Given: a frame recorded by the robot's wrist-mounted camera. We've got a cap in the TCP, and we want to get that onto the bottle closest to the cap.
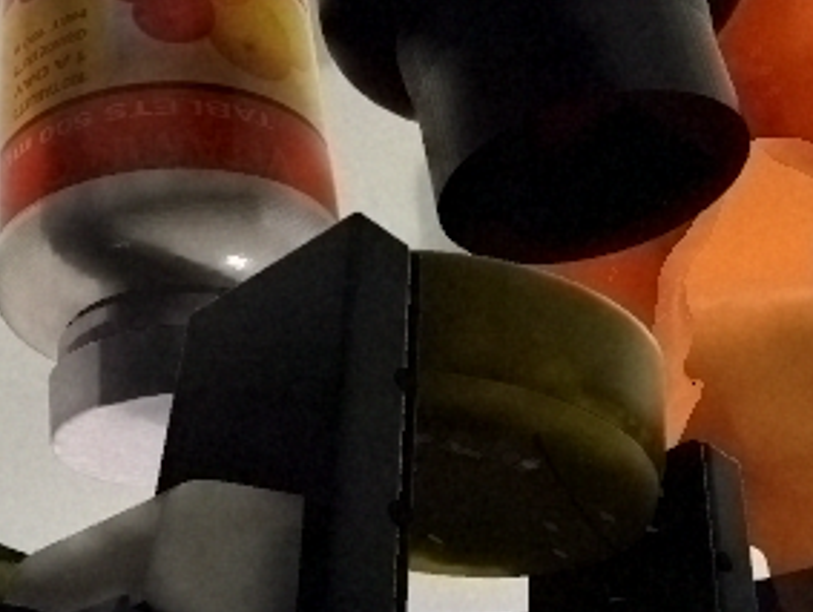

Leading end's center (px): [449, 362]
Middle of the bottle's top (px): [596, 185]
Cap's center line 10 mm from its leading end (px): [434, 458]
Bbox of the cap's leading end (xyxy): [238, 249, 665, 449]
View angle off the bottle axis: 61°
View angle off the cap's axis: 63°
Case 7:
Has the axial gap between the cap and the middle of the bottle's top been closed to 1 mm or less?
No
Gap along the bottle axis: 16.9 mm
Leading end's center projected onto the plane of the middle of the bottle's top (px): [419, 209]
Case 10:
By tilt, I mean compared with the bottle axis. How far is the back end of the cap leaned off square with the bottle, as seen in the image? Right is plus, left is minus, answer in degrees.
-17°
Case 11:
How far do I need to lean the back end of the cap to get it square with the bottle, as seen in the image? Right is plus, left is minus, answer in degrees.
17°
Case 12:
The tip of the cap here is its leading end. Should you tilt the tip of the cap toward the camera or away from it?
toward
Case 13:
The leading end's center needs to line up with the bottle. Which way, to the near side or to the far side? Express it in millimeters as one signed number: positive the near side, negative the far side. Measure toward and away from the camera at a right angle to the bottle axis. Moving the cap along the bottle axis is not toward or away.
-3.5
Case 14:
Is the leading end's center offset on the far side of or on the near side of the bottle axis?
Near side
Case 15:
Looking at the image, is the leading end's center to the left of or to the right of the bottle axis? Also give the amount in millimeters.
Left, 17.8 mm
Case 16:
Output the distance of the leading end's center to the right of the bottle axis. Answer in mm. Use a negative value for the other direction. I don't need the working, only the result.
-17.8
